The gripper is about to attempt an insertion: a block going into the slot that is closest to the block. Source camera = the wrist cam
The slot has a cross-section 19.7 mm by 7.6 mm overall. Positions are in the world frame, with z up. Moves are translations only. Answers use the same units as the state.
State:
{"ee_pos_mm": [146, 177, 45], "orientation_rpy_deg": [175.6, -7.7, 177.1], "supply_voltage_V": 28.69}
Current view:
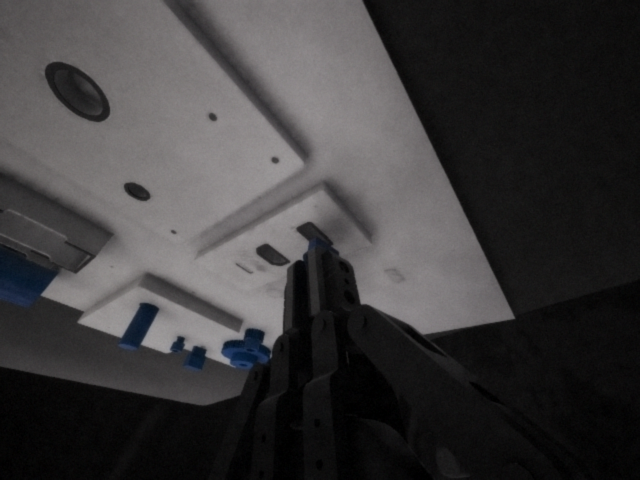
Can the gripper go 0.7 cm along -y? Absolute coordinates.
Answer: [146, 170, 45]
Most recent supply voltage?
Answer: 28.69 V
